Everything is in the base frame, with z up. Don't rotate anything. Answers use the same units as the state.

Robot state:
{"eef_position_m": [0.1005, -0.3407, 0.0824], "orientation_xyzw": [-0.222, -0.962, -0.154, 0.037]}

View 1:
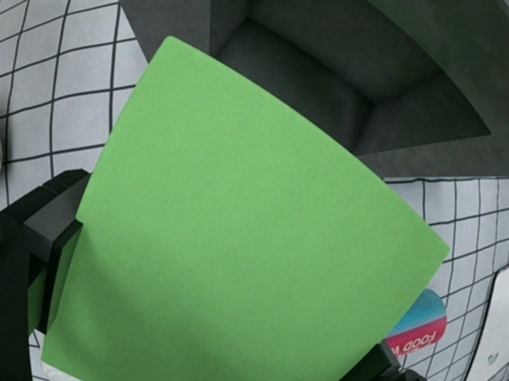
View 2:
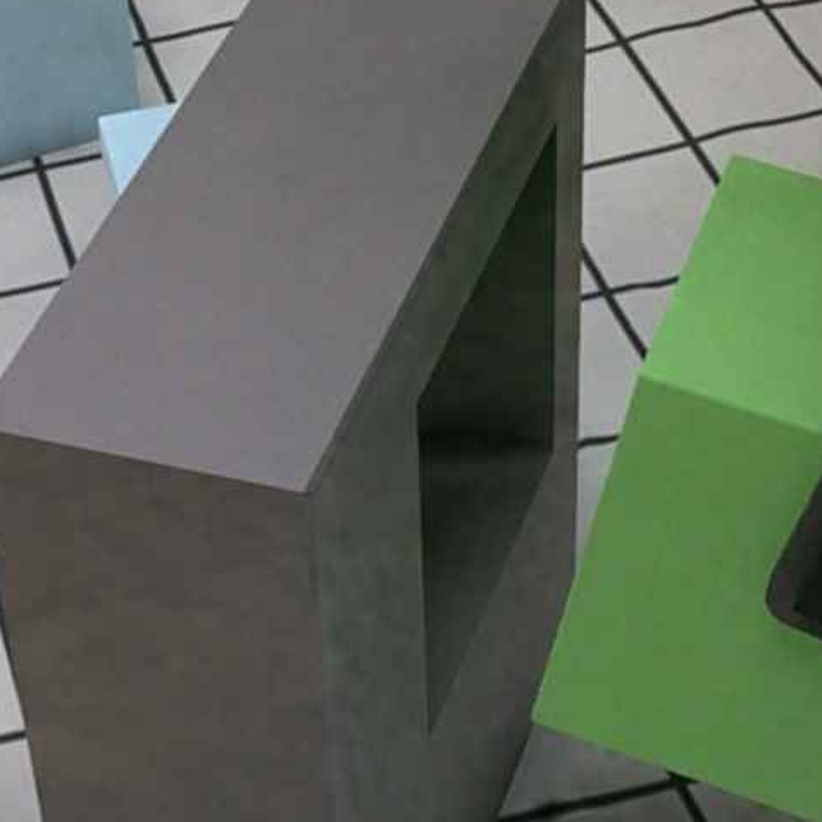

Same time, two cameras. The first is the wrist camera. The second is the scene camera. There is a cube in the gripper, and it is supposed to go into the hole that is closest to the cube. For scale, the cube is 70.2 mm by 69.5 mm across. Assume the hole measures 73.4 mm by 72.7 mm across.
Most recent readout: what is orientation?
[-0.222, -0.962, -0.154, 0.037]

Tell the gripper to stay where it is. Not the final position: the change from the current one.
[0.0000, 0.0000, 0.0000]
